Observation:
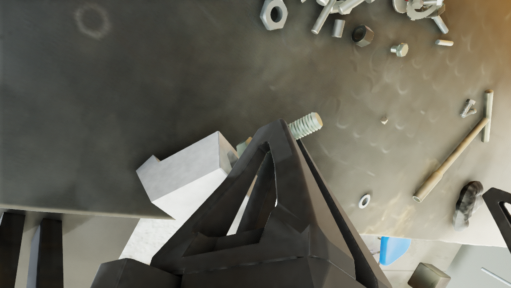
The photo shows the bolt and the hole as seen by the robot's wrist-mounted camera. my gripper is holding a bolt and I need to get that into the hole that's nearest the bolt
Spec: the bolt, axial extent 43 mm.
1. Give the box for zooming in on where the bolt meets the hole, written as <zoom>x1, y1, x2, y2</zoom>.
<zoom>200, 40, 370, 210</zoom>
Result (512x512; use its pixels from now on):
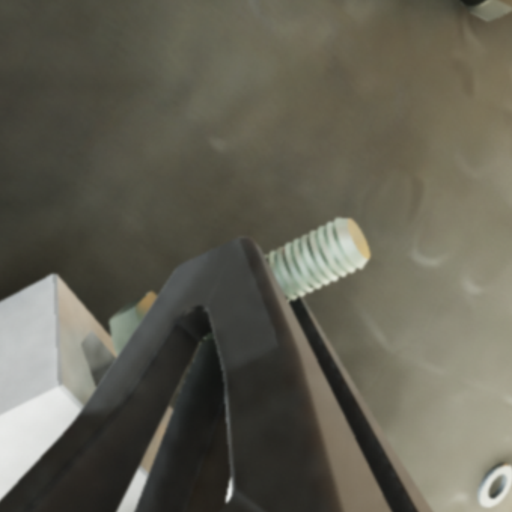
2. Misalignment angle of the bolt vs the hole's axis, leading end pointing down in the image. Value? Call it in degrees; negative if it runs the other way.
0
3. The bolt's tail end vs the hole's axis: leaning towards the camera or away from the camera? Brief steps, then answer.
If it were straight, the bolt would be seen about 74° from end-on
It's seen about 59° from end-on
Its tail end leans 74 - 59 = 15° towards the camera, so its leading end points away from the camera
Answer: Towards
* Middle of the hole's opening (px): (107, 373)
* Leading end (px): (135, 347)
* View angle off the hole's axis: 71 degrees
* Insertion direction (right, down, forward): [-0.87, 0.44, 0.23]
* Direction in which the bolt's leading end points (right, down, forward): [-0.79, 0.40, 0.47]
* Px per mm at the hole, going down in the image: 5.8
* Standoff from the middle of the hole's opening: 6.6 mm
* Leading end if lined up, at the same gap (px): (140, 357)
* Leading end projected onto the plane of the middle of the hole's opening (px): (102, 364)
